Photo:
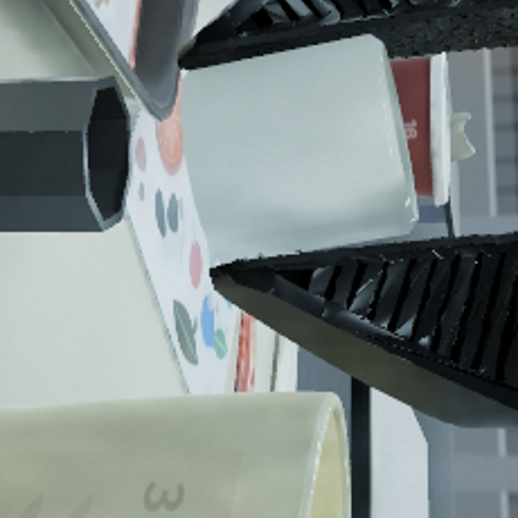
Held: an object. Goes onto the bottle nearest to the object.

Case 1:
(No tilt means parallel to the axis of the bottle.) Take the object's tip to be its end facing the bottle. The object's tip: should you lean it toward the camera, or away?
away
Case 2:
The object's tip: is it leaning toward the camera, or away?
toward
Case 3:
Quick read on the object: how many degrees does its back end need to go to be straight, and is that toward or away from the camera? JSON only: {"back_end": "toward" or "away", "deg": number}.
{"back_end": "toward", "deg": 2}
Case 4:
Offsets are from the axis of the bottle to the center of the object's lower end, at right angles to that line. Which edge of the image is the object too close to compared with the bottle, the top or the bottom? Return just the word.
bottom
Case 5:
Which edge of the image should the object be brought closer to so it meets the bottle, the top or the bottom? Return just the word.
top
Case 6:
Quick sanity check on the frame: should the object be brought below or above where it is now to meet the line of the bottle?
Above
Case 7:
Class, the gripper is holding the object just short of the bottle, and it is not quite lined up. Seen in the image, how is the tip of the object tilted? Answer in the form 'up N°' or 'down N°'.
down 10°
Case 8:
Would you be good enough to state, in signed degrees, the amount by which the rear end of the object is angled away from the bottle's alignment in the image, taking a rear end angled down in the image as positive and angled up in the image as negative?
-10°
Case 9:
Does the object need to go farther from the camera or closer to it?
Closer to the camera, by 6.0 mm.
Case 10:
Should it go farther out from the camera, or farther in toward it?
Farther in toward the camera, 6.0 mm.
